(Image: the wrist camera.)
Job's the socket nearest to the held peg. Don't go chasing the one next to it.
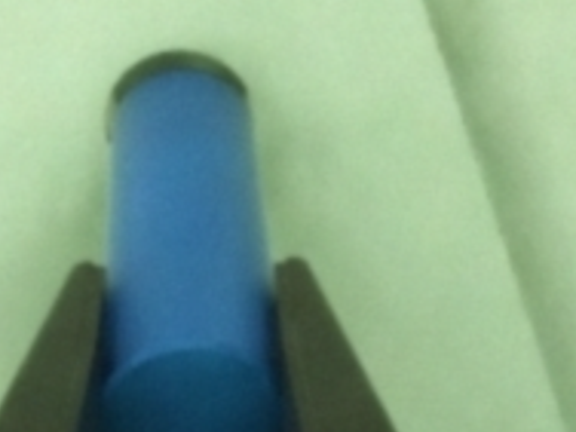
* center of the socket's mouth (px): (179, 121)
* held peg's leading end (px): (182, 130)
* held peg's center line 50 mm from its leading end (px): (194, 428)
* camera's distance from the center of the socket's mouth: 16.5 cm
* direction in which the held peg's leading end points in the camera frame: [0.01, -0.31, 0.95]
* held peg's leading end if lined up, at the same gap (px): (179, 128)
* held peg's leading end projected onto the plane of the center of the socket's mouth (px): (182, 124)
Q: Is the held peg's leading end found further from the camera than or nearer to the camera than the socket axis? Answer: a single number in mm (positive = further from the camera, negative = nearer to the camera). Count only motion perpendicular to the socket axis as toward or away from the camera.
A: 0.3
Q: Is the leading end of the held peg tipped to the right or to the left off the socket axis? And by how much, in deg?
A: left, 0.9 deg
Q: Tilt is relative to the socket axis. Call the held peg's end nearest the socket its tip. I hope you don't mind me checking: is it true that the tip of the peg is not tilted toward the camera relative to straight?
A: No
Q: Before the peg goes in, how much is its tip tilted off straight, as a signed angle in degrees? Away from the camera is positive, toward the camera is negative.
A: -4.8°
